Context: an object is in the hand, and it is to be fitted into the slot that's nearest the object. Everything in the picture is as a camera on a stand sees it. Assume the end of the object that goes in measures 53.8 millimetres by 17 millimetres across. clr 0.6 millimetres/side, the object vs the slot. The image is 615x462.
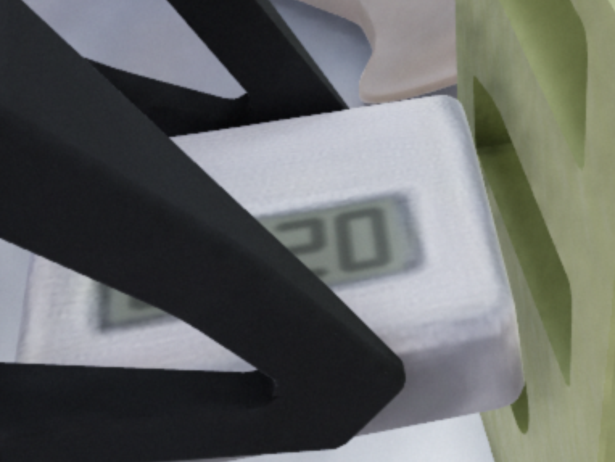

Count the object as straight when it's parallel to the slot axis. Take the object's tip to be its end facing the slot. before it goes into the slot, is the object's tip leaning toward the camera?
yes
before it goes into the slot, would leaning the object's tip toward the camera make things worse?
yes
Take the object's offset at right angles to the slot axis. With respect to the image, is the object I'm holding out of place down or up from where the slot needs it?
down
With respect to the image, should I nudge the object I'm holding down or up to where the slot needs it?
up
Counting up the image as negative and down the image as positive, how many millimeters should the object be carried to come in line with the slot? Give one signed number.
-1.6 mm
